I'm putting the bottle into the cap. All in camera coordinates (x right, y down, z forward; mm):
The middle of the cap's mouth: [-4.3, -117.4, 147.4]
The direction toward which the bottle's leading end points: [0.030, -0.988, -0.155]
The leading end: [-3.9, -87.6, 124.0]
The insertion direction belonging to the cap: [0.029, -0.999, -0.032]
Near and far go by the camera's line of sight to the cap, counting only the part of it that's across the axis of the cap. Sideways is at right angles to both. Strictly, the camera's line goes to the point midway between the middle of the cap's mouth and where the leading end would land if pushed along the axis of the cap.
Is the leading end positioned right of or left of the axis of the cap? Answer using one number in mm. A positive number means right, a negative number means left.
0.1
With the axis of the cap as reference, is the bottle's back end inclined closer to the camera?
no
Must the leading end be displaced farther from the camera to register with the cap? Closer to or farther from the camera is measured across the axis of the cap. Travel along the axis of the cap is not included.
yes
